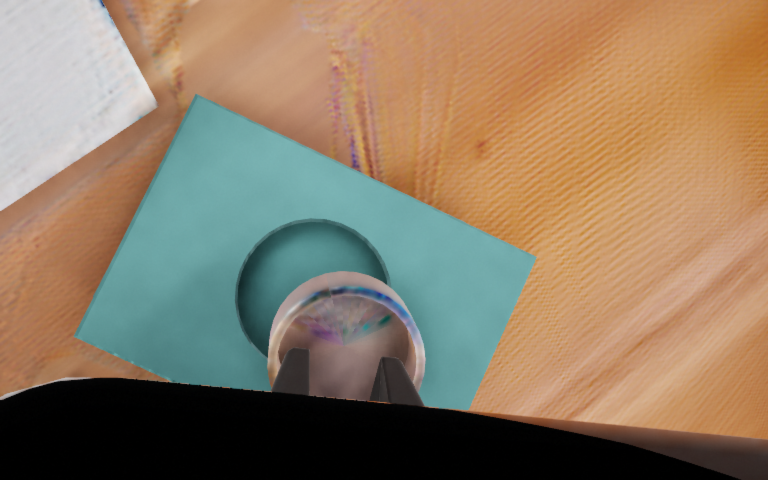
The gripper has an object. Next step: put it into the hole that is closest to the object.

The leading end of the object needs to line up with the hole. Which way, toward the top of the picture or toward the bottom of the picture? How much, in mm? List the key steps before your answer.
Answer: Leading end at (343, 342), hole at (314, 296)
Gap along the axis ≈ 18.9 mm
Pushed straight in, it lands at (338, 339)
Its miss has a component of 42.7 px toward the bottom of the picture
Scale that way ≈ 4.92 px/mm
Offset = 42.7 / 4.92 = 8.7 mm
Answer: up, 8.7 mm
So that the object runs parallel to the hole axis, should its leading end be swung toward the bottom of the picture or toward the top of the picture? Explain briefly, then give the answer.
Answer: Leading end at (343, 342)
10 mm back along its center line: (346, 359)
If it were straight, that would be at (345, 345)
The difference has a component of 14.2 px toward the bottom of the picture
At about 5.86 px/mm, that's 14.2 / 5.86 = 2.4 mm
Its rear end leans asin(2.4 / 10) = 14° that way, so its leading end points toward the top of the picture
Answer: down
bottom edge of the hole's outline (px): (313, 375)
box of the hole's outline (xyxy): [235, 218, 391, 375]
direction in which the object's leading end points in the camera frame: [-0.10, -0.17, 0.98]
